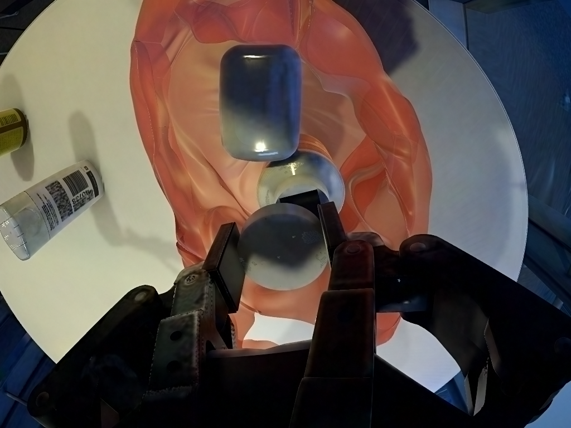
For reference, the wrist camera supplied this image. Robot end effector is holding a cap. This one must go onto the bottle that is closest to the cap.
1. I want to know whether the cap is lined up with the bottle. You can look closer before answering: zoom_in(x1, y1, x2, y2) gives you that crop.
zoom_in(210, 130, 370, 290)
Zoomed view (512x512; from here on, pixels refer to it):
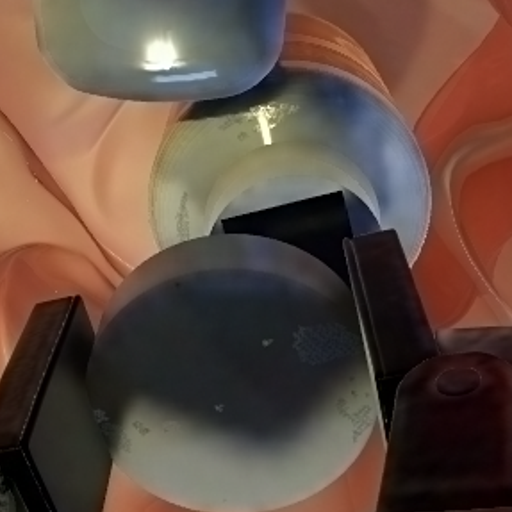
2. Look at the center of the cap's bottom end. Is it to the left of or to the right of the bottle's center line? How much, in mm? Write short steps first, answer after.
Leading end at (233, 360), bottle at (296, 259)
Gap along the axis ≈ 30.5 mm
Pushed straight on, it lands at (235, 267)
Its miss has a component of 60.8 px to the left
Scale that way ≈ 5.82 px/mm
Offset = 60.8 / 5.82 = 10.4 mm
Answer: 10.4 mm left
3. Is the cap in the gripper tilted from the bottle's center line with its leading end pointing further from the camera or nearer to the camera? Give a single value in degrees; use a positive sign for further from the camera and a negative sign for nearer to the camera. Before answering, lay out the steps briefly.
If it were straight, the cap would be seen about 32° from end-on
It's seen about 31° from end-on
Its rear end leans 32 - 31 = 1° nearer to the camera, so its leading end points further from the camera
Answer: +1
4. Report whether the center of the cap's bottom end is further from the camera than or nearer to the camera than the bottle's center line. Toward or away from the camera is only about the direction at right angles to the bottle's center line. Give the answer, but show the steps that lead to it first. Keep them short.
Leading end at (233, 360), bottle at (296, 259)
Gap along the axis ≈ 30.5 mm
Pushed straight on, it lands at (235, 267)
Its miss has a component of 5.1 px further from the camera
Scale that way ≈ 5.25 px/mm
Offset = 5.1 / 5.25 = 1.0 mm
Answer: Further
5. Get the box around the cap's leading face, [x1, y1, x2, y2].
[95, 234, 369, 469]
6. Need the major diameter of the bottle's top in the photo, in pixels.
182
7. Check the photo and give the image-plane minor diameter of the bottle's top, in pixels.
162
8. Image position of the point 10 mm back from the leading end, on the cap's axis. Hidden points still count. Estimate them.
(232, 399)
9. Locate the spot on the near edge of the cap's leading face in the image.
(225, 233)
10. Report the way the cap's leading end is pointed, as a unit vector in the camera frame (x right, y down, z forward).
[0.00, -0.43, 0.90]
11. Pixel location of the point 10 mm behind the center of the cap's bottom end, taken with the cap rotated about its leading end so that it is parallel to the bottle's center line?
(232, 400)
